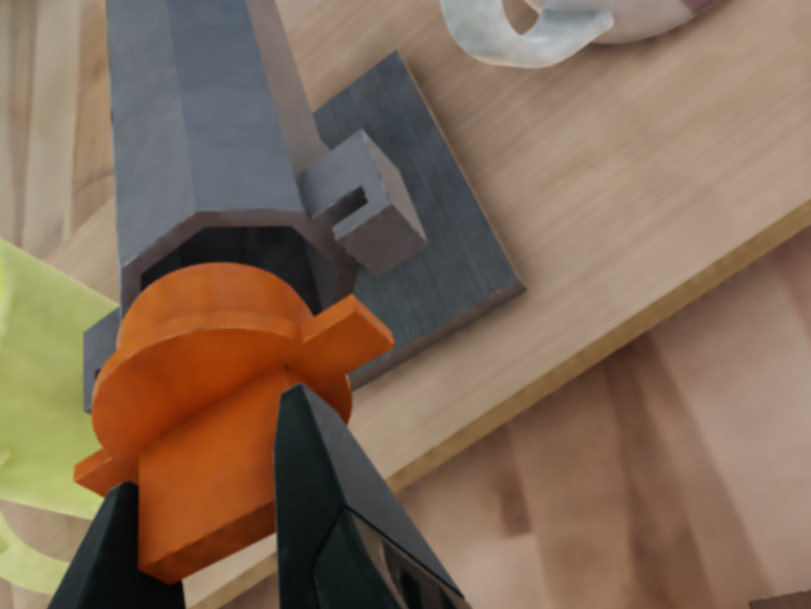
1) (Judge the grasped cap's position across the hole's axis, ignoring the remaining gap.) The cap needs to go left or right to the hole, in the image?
Right

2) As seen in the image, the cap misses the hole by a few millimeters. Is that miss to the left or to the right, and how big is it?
To the left, 5.3 mm

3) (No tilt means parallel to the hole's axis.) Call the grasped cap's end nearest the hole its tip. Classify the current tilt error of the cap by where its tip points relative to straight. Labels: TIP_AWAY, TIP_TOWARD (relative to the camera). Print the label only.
TIP_AWAY

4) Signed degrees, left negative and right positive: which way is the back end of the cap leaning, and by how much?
-3°

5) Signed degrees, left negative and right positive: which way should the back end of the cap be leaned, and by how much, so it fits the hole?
+3°

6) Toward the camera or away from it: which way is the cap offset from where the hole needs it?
Toward
